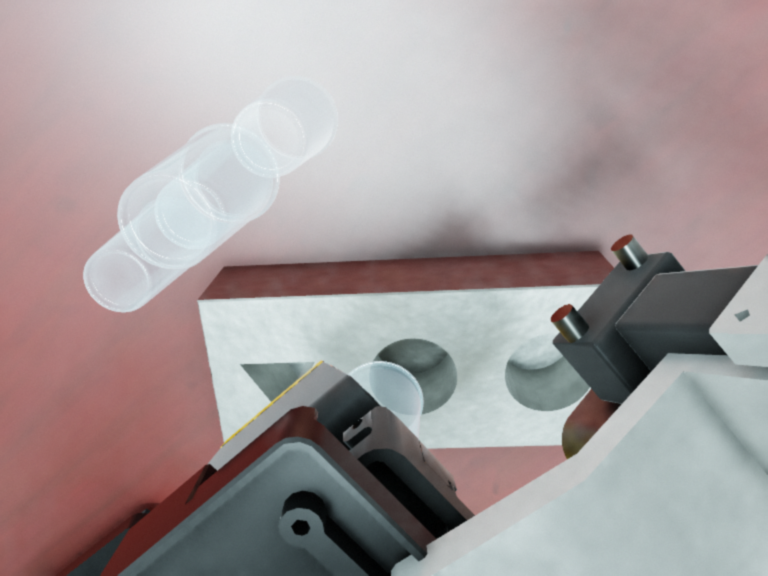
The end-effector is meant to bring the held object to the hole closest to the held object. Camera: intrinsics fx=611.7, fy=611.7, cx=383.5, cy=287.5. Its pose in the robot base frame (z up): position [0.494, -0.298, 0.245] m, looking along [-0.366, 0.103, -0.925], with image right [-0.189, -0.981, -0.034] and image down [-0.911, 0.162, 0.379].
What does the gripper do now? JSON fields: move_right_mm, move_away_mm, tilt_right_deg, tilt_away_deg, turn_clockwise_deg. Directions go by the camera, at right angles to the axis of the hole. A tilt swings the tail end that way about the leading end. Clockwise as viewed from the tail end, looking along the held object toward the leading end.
{"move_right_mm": 12.3, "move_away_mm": -1.1, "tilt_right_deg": 0, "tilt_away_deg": 8, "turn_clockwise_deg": 0}

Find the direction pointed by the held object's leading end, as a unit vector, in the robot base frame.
[-0.14, 0.04, -0.99]

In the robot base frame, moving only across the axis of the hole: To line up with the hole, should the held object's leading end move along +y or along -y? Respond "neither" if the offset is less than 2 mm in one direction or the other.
-y

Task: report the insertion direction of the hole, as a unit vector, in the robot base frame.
[0.00, 0.00, -1.00]

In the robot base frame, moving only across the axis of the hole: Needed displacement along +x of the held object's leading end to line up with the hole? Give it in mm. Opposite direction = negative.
-1
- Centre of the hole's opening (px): x=413, y=377
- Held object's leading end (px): x=380, y=401
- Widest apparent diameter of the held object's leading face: 87 px
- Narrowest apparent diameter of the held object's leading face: 80 px
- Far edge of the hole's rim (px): x=411, y=415
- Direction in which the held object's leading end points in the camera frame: [0.03, -0.24, 0.97]
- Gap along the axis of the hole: 16 mm
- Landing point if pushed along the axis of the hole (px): x=381, y=379
